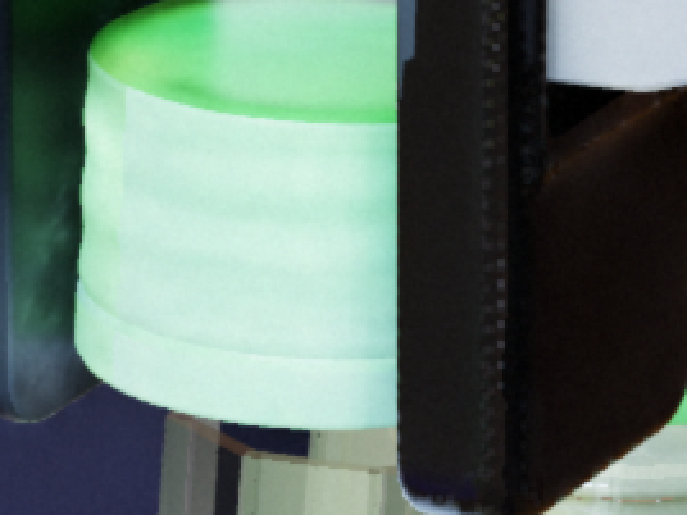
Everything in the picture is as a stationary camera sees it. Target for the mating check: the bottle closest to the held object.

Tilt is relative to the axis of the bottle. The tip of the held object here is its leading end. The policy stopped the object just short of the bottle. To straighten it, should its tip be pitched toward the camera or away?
Its tip should be pitched toward the camera.

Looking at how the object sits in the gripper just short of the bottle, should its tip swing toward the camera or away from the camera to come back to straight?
Its tip should swing 4° toward the camera.

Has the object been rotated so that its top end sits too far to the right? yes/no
no

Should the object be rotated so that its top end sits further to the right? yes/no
yes

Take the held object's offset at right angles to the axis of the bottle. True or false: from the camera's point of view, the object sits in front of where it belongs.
False

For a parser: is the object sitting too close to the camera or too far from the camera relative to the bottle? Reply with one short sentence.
It is too far from the camera.

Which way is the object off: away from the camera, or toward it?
away

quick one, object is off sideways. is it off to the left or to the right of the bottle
to the left

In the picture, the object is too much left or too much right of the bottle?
Too much left
